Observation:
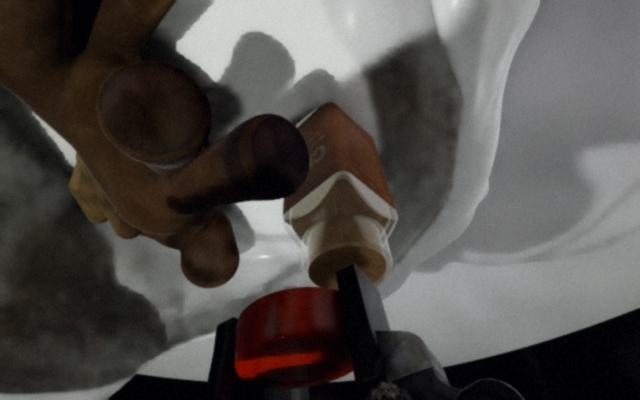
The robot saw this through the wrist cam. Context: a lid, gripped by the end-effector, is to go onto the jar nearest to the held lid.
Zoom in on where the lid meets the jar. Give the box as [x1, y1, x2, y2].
[140, 90, 450, 400]
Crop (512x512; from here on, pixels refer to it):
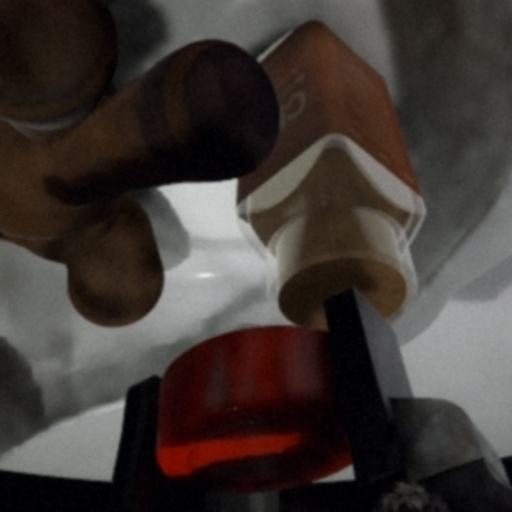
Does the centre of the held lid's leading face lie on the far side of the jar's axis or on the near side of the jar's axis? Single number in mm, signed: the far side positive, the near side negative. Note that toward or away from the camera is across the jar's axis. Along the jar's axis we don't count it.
-1.7
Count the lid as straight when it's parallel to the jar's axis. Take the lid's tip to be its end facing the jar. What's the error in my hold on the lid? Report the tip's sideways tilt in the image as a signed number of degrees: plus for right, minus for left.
-5°
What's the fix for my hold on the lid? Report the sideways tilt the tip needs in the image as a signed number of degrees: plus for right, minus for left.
5°
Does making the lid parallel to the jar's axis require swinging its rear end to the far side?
yes
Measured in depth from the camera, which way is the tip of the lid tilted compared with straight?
Away from the camera
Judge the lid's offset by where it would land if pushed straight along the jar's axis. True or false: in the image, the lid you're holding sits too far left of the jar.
True
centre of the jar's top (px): [342, 299]
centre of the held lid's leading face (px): [263, 381]
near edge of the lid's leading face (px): [253, 325]
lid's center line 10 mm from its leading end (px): [267, 428]
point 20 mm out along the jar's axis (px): [352, 375]
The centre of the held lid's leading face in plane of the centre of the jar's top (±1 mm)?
no
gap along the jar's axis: 21.0 mm
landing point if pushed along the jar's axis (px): [263, 300]
